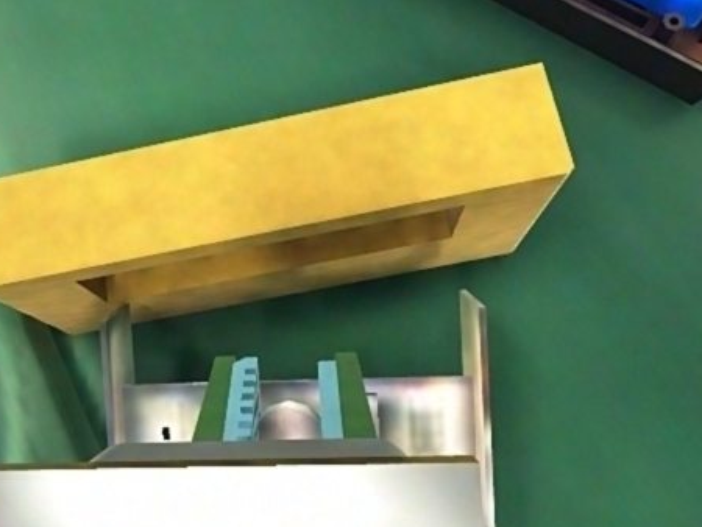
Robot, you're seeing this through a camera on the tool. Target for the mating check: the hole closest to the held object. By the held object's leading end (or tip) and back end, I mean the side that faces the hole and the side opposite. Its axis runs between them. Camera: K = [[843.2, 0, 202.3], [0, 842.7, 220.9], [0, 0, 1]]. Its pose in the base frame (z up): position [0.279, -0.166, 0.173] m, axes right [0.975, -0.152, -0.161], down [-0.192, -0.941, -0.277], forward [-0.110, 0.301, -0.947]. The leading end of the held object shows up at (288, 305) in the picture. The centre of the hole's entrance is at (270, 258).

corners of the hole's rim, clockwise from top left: (74, 281), (465, 205), (451, 237), (108, 303)
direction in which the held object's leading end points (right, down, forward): [-0.06, -1.00, -0.06]
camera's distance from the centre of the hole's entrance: 16.2 cm
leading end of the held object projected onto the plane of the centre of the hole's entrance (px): (280, 261)

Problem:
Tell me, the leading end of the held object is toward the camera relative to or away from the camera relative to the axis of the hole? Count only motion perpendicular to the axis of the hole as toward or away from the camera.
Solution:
away

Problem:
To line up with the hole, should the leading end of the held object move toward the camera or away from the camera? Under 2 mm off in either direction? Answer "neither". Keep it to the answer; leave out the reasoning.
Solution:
toward

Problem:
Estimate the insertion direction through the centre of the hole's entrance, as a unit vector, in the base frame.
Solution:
[0.00, 1.00, 0.00]

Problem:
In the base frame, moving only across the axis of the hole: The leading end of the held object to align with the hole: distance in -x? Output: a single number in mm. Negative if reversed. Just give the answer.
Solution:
+1.6

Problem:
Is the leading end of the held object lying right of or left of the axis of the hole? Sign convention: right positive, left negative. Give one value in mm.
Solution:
+1.7

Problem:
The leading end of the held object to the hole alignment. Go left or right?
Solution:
left

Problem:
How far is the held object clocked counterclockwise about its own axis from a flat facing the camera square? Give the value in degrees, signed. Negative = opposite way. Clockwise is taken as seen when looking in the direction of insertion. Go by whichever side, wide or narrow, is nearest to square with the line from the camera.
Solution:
+3

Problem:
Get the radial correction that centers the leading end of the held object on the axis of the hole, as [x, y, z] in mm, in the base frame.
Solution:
[-1.6, 0.0, 3.2]

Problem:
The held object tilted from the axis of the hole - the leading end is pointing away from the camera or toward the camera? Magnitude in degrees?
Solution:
toward, 21 degrees

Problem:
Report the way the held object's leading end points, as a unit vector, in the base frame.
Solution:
[0.14, 0.93, 0.35]

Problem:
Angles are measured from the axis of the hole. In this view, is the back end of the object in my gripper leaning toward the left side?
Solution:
Yes

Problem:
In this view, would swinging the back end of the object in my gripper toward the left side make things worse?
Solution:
Yes
